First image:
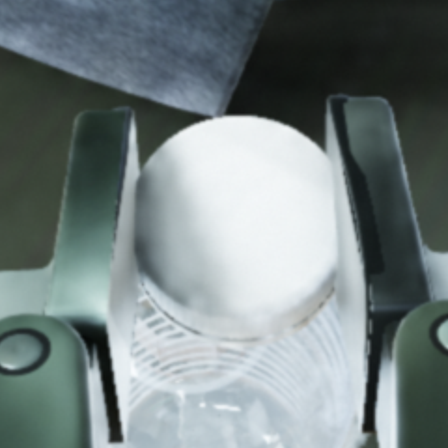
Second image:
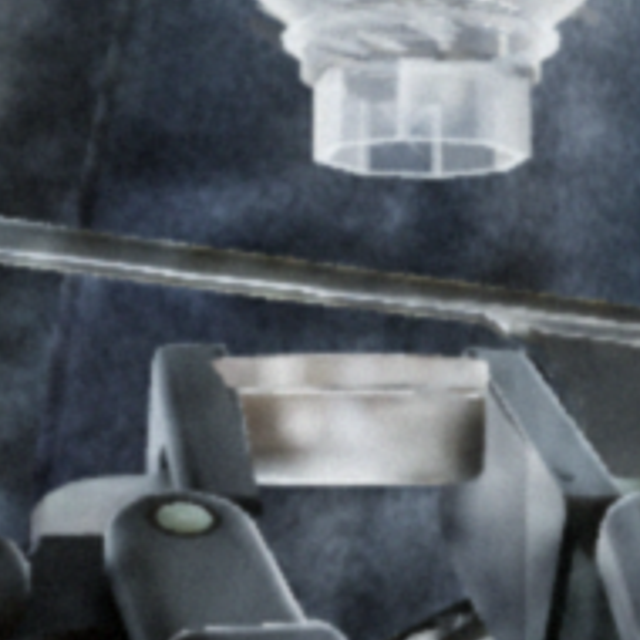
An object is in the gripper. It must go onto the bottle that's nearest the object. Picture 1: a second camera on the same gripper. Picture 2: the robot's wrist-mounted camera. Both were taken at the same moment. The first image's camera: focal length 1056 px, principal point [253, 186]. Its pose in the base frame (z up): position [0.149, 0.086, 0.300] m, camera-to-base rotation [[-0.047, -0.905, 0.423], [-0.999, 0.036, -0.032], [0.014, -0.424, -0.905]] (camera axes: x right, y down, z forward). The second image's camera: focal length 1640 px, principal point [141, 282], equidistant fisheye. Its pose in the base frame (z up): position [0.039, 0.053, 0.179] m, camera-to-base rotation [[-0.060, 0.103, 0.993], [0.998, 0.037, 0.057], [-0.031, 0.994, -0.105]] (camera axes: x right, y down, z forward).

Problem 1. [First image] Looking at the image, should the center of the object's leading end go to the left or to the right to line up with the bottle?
left

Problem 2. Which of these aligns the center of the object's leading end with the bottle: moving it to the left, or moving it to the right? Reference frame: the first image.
left

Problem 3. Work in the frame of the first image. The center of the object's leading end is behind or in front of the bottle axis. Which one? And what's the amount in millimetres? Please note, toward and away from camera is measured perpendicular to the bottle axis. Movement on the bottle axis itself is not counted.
4 mm in front

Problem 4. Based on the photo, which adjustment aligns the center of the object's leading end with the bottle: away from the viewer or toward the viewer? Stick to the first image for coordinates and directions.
away
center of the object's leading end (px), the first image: [240, 245]
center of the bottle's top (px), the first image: [185, 278]
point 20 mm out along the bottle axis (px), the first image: [178, 228]
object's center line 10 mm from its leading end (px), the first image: [238, 215]
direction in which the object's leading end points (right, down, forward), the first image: [0.01, 0.42, 0.91]
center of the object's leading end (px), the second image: [347, 362]
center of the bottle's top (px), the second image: [420, 158]
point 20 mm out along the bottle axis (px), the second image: [418, 348]
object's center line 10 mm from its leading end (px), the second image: [346, 462]
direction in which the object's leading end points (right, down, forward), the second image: [0.01, -0.99, 0.10]
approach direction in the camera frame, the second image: [0.03, -0.99, 0.11]
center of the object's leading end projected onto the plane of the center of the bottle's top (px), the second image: [350, 148]
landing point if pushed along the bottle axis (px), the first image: [239, 299]
